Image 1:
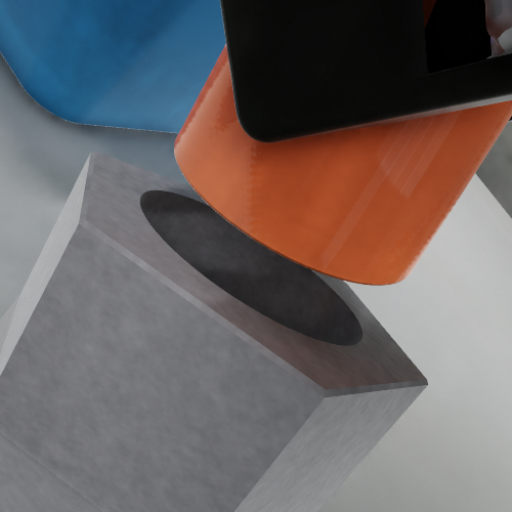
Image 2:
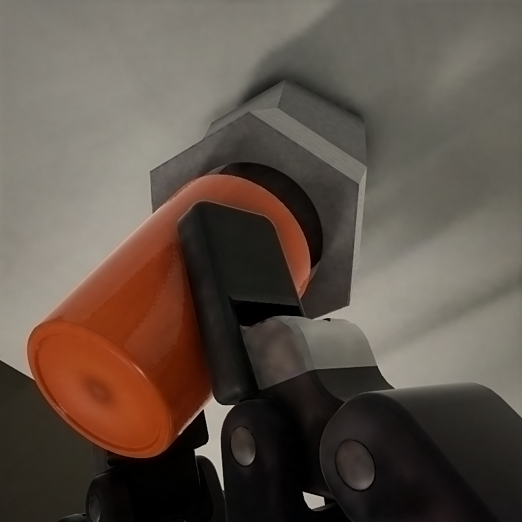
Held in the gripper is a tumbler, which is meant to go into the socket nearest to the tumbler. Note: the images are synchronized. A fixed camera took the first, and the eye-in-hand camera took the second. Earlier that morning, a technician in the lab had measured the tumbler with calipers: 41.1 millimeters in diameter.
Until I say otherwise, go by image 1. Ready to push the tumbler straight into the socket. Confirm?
No. Swing the tumbler's back end 3 degrees right and 14 degrees away from the camera, pivoting on its leading end. Then push it straight in.
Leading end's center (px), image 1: (296, 198)
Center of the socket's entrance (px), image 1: (255, 261)
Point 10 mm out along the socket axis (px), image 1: (289, 209)
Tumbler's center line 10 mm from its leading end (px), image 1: (329, 141)
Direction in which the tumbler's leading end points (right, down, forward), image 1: [-0.41, 0.74, 0.53]
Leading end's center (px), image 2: (234, 251)
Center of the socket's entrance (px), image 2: (247, 238)
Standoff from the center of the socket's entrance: 12 mm
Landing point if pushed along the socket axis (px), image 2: (247, 238)
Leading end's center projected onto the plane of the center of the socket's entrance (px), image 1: (255, 260)
